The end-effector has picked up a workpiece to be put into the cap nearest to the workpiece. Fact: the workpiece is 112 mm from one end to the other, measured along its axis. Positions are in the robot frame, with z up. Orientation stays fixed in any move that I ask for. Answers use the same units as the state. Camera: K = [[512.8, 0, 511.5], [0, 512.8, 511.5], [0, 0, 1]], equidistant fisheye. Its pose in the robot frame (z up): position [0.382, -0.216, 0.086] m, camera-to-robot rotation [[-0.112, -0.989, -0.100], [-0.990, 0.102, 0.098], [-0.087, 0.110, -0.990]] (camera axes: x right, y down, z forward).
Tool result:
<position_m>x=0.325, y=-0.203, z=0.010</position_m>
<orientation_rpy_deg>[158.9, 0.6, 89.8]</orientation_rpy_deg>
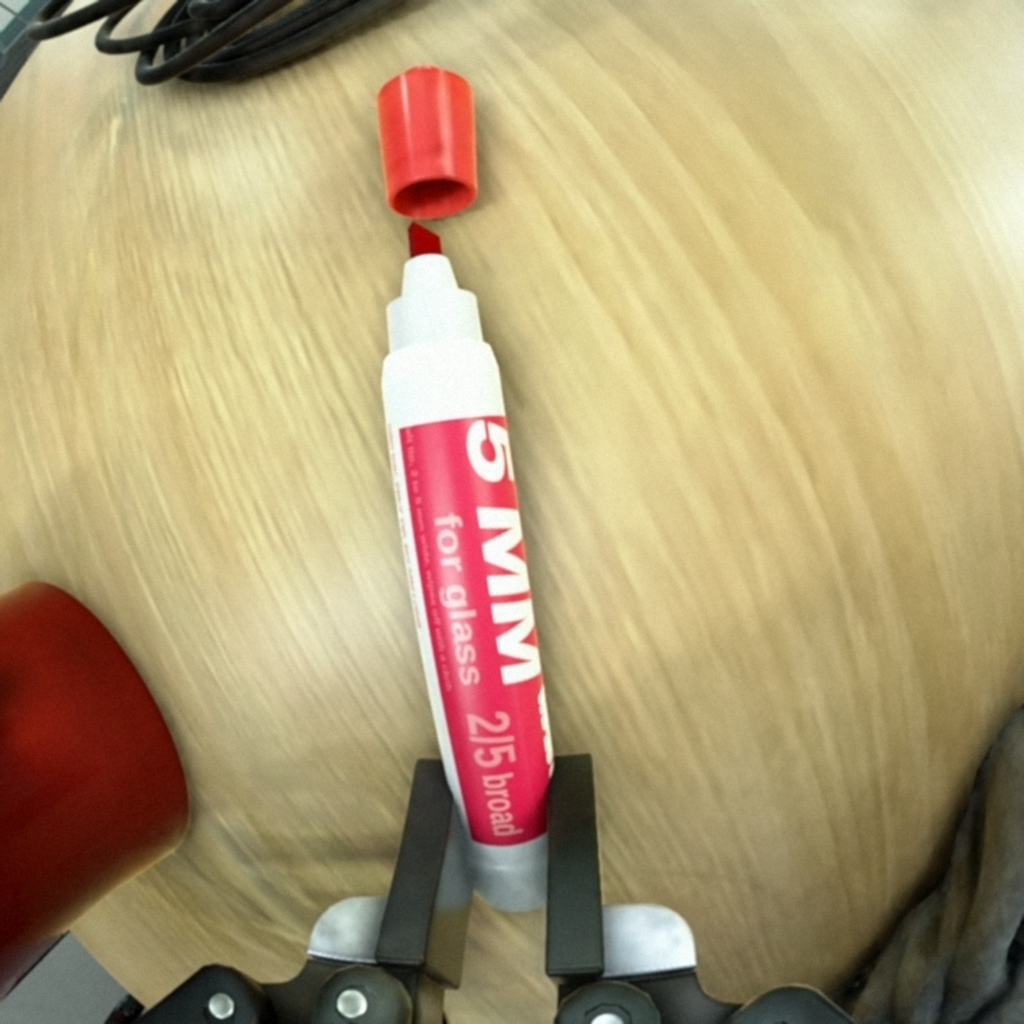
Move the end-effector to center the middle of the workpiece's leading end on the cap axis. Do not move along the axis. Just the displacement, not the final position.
x=0.000, y=-0.001, z=-0.008
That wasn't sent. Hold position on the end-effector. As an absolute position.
x=0.325, y=-0.203, z=0.010
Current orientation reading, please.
[158.9, 0.6, 89.8]
